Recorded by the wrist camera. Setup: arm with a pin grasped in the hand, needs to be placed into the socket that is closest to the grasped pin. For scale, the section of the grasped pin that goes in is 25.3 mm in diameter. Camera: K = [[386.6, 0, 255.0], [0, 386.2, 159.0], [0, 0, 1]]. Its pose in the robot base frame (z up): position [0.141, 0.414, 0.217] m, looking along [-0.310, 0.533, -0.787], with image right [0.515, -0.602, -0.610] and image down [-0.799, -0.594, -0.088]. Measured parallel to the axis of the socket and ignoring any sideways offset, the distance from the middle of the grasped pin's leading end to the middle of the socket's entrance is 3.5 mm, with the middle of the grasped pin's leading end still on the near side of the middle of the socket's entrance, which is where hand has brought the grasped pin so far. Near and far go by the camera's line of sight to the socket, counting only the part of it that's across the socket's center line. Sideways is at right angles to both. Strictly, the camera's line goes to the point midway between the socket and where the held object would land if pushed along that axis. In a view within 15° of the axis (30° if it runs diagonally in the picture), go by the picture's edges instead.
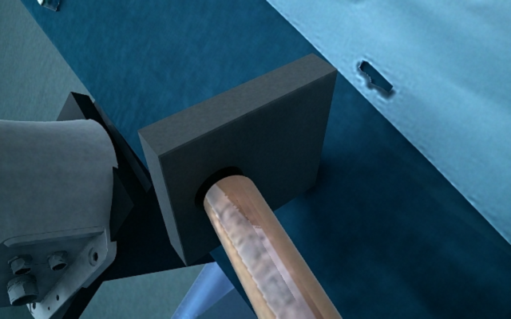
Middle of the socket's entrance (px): [219, 189]
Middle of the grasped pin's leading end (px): [227, 193]
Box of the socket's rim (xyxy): [194, 166, 243, 211]
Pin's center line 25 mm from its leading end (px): [250, 233]
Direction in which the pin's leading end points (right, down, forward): [-0.43, -0.61, 0.67]
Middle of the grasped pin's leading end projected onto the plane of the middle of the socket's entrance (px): [223, 188]
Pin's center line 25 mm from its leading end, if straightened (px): [260, 230]
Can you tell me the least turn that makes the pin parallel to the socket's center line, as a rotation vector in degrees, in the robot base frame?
[12, 0, 3]
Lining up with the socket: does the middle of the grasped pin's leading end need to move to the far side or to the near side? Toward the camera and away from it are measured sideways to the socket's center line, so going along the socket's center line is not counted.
Near side
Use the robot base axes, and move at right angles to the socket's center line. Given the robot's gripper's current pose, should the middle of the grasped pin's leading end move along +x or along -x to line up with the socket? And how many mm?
0 mm
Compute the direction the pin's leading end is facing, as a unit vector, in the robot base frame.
[0.06, 0.98, -0.21]
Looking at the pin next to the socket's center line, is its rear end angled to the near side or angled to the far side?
Near side
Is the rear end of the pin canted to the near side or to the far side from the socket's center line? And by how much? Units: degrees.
9° to the near side
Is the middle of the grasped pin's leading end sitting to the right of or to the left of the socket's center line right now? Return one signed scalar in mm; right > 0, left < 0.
2
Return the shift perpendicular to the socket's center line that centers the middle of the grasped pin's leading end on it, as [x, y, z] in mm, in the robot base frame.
[-0.5, 0.0, 2.3]
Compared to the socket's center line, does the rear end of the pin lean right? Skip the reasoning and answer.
No
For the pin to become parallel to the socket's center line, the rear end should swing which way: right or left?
Right
